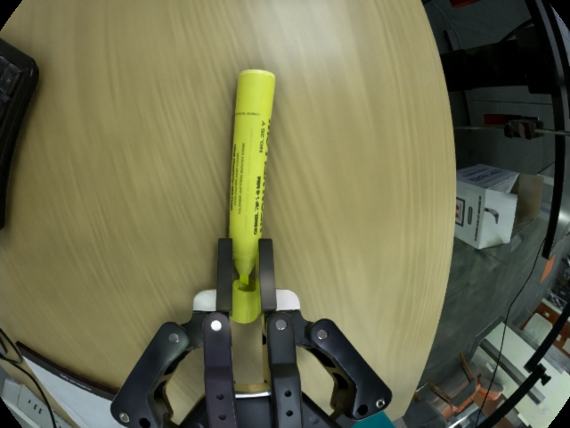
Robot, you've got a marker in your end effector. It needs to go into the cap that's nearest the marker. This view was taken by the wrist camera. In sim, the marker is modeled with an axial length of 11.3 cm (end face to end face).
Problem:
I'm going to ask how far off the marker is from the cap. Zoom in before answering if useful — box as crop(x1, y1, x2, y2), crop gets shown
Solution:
crop(210, 230, 310, 330)
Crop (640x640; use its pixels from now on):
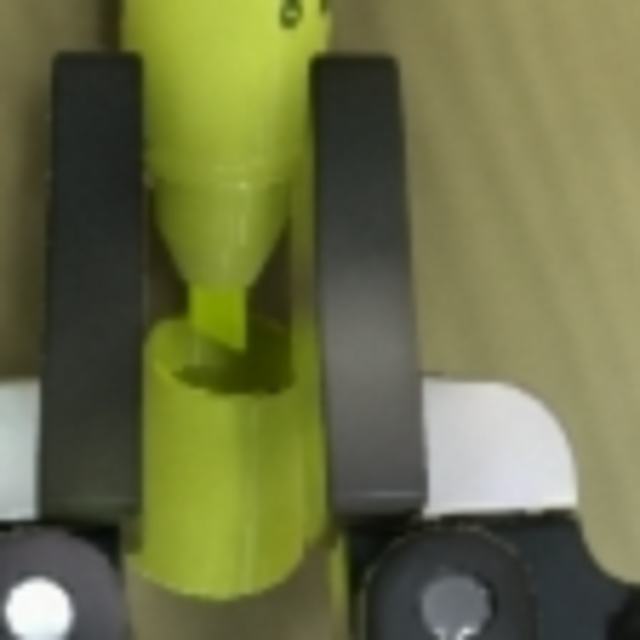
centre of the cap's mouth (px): (226, 352)
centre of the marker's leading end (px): (227, 344)
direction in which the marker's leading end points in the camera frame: [-0.09, 0.96, 0.27]
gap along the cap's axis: 1.0 mm
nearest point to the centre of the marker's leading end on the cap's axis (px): (227, 343)
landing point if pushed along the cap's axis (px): (227, 352)
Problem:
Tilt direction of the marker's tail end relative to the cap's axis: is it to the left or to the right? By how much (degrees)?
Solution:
left, 4 degrees
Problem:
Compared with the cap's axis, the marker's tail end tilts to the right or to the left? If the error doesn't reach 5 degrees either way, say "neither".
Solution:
neither
